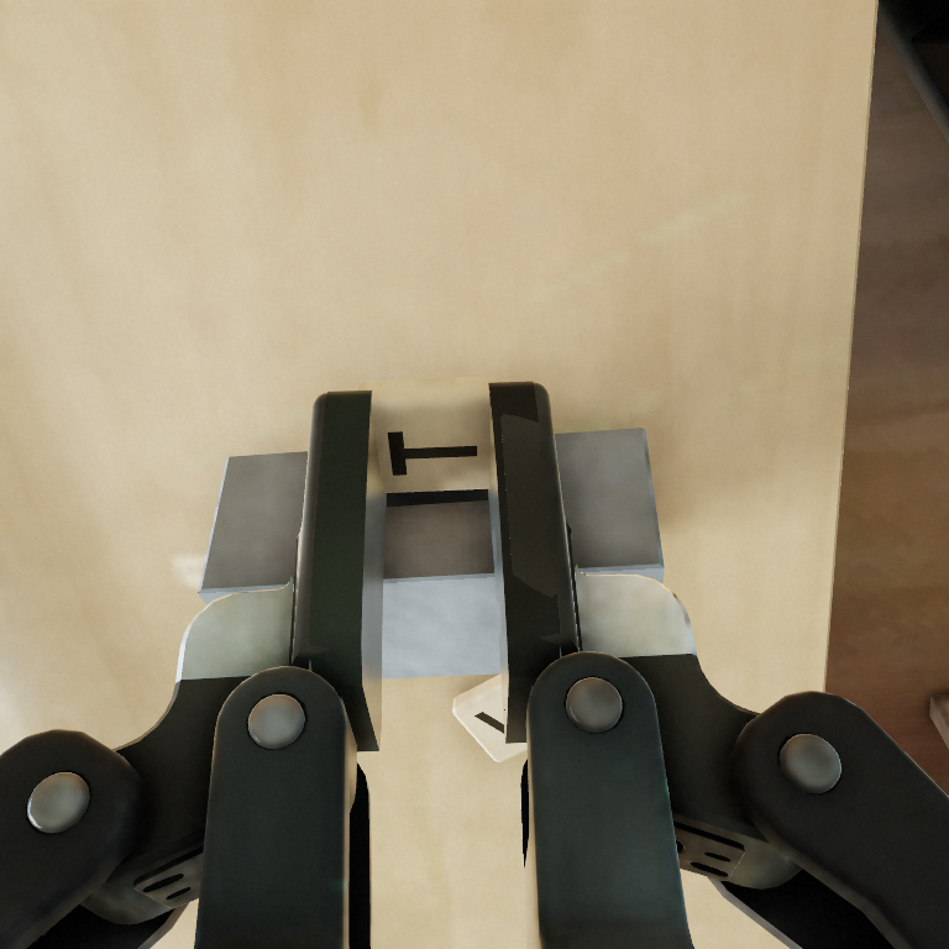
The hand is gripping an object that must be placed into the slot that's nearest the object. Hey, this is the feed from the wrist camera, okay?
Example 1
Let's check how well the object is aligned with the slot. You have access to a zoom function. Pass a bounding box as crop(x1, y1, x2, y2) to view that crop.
crop(280, 340, 580, 640)
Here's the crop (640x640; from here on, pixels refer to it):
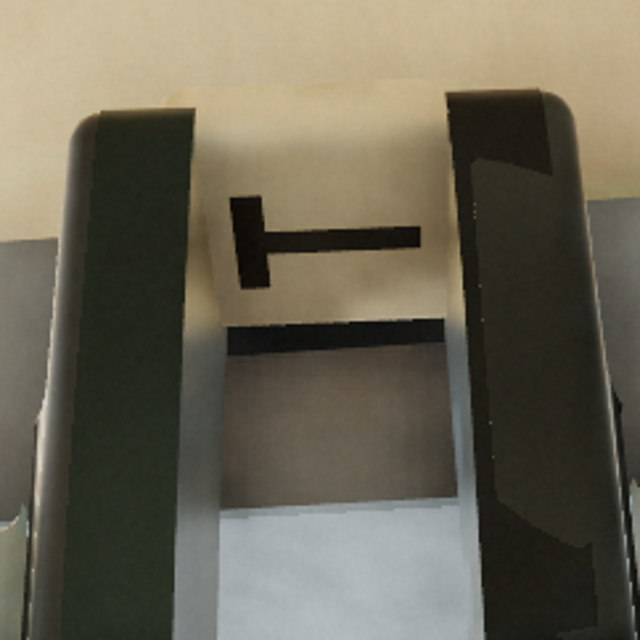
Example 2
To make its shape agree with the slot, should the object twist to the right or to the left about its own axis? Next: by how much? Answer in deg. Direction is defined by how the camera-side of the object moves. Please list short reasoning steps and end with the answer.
Across its leading end, its midline runs from (188, 308) to (477, 296)
Matched to the slot, that would run from (189, 302) to (477, 303)
So it's rolled about 3° to the right
Answer: left, 3°
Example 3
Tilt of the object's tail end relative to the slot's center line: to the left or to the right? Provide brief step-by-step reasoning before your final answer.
Leading end at (333, 302)
10 mm back along its center line: (327, 205)
If it were straight, that would be at (308, 207)
The difference has a component of 19.0 px to the right
At about 16.48 px/mm, that's 19.0 / 16.48 = 1.2 mm
Its tail end leans asin(1.2 / 10) = 7° that way, so its leading end points to the left
Answer: right
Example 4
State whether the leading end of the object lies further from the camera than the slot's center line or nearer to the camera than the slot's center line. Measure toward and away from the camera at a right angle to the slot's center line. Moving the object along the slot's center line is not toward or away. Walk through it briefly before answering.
Leading end at (333, 302), slot at (334, 308)
Gap along the axis ≈ 6.9 mm
Pushed straight in, it lands at (348, 361)
Its miss has a component of 55.5 px nearer to the camera
Scale that way ≈ 11.78 px/mm
Offset = 55.5 / 11.78 = 4.7 mm
Answer: nearer
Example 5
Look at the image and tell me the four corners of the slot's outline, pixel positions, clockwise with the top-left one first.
(184, 277), (489, 257), (491, 339), (176, 359)
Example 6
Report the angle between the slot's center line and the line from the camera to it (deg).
37°
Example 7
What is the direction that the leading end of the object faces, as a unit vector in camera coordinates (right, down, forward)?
[0.00, 0.60, 0.80]
